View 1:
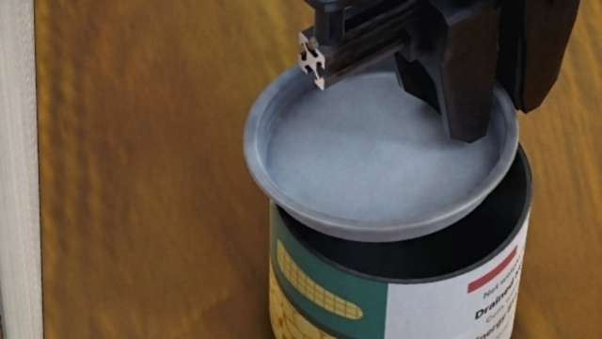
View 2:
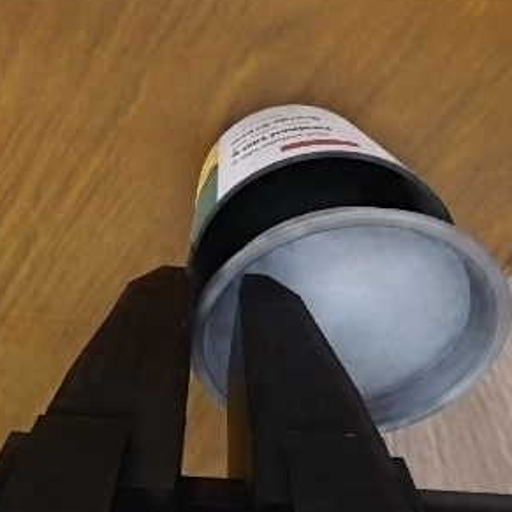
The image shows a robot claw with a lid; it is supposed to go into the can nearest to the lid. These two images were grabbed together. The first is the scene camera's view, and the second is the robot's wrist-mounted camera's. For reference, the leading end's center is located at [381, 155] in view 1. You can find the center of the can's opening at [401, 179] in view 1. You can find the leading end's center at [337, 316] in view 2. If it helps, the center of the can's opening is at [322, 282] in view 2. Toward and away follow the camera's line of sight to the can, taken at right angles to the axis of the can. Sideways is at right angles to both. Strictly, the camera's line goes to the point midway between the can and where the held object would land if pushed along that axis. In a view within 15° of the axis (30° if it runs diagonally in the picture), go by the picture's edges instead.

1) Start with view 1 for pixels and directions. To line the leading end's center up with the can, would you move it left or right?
Right
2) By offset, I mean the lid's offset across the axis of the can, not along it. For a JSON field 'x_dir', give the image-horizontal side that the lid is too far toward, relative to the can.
left
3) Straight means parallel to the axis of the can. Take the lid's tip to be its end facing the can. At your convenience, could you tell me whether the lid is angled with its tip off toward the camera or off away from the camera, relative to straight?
Toward
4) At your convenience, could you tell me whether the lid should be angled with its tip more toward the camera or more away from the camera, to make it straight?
Away
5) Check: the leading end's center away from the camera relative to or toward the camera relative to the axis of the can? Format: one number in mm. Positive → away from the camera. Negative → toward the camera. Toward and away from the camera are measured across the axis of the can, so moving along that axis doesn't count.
1.6
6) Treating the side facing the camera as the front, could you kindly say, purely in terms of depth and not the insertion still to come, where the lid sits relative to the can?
Behind it
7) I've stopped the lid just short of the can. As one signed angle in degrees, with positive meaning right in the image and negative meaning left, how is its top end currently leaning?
-5°
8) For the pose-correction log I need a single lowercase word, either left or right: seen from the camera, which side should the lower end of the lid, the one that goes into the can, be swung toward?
left
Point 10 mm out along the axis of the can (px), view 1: [403, 152]
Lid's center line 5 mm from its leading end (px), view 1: [381, 140]
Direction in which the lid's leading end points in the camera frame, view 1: [0.07, 0.71, 0.70]
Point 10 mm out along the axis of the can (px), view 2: [332, 309]
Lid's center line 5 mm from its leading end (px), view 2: [343, 334]
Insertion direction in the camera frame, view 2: [-0.02, -0.36, 0.93]
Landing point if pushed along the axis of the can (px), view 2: [330, 299]
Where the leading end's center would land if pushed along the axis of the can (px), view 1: [380, 172]
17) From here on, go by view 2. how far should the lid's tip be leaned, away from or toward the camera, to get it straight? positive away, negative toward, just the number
+7°
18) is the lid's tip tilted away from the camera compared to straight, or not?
no
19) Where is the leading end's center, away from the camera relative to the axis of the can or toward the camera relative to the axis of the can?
Away
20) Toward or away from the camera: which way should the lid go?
Toward the camera
